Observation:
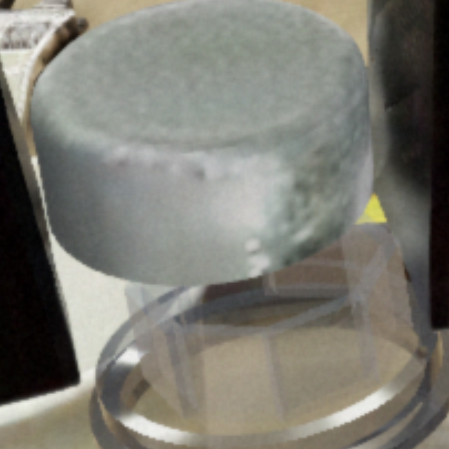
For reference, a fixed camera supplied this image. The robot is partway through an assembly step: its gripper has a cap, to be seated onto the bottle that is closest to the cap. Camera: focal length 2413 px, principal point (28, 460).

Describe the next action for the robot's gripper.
Tilt the cap's upper end 2° to the left and 4° away from the viewer, pivoting on its bottom. Shift the cap 2.8 mm to the right and 5.9 mm toward the viewer. Then guide it straight on.
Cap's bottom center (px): (209, 192)
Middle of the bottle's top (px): (260, 265)
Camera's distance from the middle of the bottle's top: 18.8 cm
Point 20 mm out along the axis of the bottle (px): (215, 29)
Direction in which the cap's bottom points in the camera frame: [0.17, 0.78, 0.60]
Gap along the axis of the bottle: 4.0 mm
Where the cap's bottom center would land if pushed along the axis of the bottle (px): (217, 236)
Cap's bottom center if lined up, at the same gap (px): (251, 220)
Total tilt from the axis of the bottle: 4°
